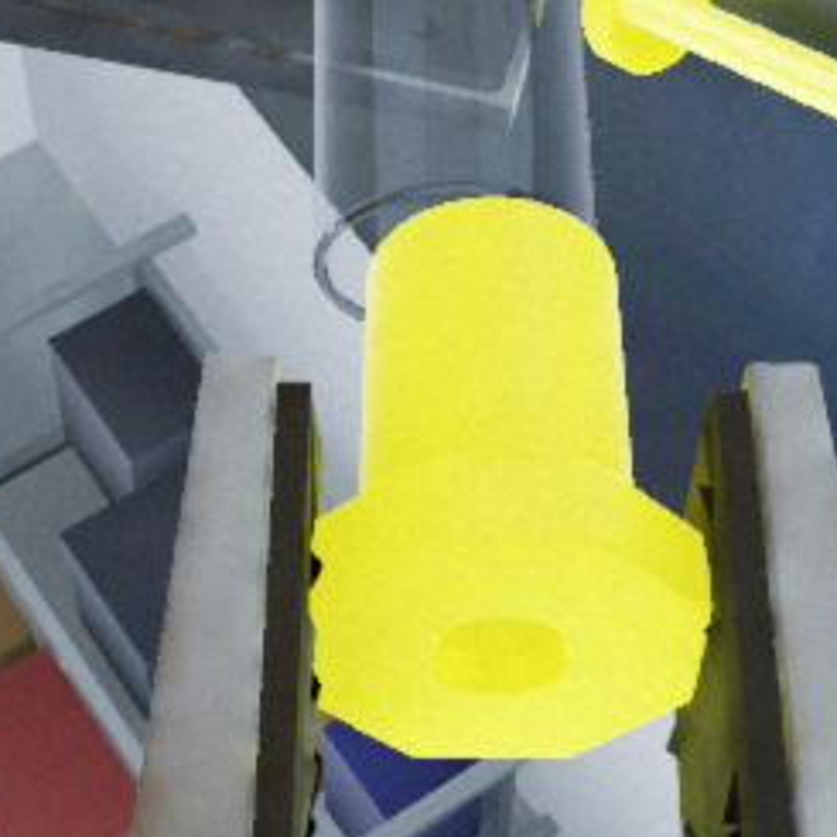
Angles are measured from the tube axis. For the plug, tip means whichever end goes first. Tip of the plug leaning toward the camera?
No
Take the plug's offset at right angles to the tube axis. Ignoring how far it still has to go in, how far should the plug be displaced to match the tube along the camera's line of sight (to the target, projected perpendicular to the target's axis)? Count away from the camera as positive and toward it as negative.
+3 mm
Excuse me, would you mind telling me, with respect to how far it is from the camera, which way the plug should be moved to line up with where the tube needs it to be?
Farther from the camera
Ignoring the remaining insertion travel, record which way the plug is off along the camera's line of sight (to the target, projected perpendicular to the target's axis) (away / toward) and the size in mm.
Toward, 3 mm
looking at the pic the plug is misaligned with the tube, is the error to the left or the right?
to the right
